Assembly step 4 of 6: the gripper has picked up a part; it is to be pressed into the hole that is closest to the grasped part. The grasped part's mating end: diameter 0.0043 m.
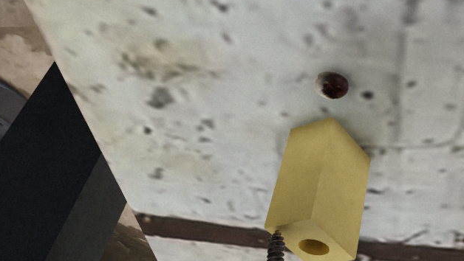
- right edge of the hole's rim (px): x=329, y=250
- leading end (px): x=276, y=231

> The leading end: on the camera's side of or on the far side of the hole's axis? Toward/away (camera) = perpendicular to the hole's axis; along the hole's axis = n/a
camera's side
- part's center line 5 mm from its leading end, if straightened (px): x=272, y=249
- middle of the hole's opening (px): x=313, y=247
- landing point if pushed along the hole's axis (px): x=277, y=229
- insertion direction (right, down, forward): [0.15, -0.70, 0.70]

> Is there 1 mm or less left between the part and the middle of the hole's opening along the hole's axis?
yes
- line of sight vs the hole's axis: 63°
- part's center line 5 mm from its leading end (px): x=275, y=249

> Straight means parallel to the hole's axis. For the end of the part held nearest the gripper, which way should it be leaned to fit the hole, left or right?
left

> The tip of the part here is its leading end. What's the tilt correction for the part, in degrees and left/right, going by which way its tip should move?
9° right
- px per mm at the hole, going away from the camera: 1.8
